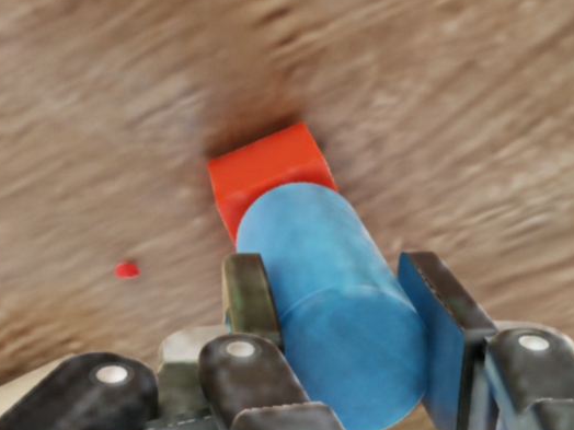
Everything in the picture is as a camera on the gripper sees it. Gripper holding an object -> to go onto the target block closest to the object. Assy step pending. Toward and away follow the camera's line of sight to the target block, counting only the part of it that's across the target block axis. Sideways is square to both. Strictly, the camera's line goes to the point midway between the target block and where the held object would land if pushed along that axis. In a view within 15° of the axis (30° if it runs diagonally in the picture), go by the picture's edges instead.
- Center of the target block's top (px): [312, 280]
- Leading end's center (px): [298, 240]
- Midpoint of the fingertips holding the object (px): [325, 297]
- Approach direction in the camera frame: [-0.05, -0.41, 0.91]
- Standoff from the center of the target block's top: 6.2 mm
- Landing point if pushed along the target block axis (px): [294, 229]

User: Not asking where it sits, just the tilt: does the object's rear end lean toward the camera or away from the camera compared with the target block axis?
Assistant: Toward

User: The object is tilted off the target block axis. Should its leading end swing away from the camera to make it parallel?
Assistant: No

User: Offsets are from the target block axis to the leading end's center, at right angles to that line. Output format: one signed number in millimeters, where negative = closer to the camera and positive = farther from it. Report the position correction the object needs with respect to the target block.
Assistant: 15.0

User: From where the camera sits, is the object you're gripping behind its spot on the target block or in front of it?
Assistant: In front
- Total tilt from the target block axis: 5.2°
